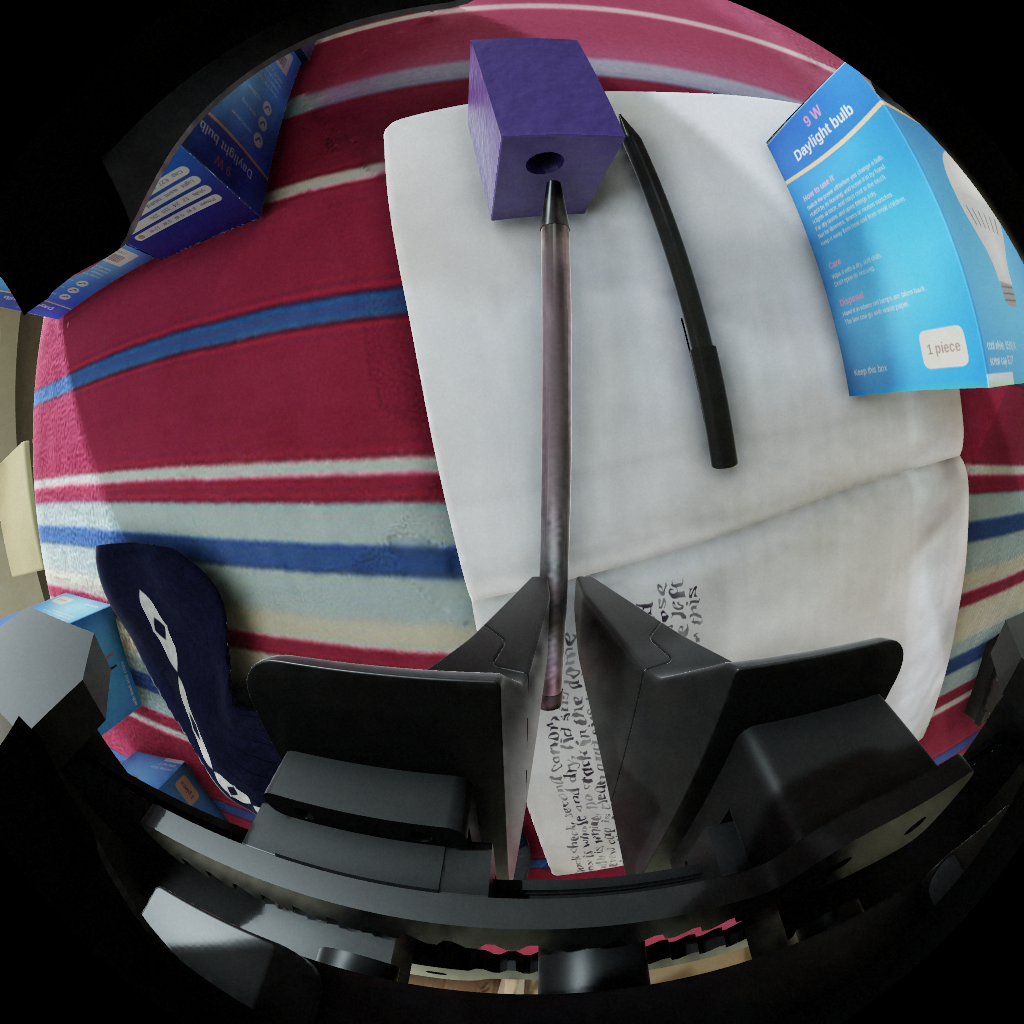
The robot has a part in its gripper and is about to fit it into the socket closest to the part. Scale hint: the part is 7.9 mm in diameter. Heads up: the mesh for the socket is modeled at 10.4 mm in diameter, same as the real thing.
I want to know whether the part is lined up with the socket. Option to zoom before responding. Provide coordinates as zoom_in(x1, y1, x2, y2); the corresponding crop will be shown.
zoom_in(470, 110, 620, 260)
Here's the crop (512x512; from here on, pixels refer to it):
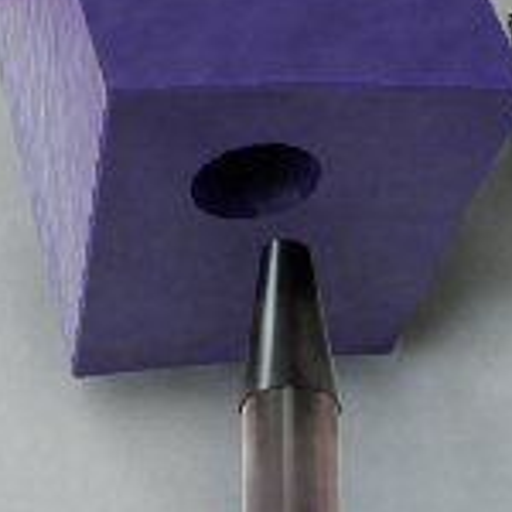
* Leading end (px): (285, 243)
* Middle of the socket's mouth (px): (256, 182)
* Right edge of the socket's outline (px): (321, 167)
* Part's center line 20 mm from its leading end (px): (291, 441)
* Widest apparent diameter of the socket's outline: 135 px
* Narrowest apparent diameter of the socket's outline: 73 px
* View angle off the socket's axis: 53°
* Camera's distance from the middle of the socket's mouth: 12.5 cm
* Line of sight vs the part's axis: 54°
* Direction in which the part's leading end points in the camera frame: [0.01, -0.99, -0.16]
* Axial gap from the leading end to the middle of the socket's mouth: 3.0 mm
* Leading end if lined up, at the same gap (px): (264, 209)
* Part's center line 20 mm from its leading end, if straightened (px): (342, 439)
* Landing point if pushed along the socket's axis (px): (276, 217)

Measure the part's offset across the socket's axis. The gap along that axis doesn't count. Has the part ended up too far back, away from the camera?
Yes

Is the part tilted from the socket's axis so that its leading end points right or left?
Right

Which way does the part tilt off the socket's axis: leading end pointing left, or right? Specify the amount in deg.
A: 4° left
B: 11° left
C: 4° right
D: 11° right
D
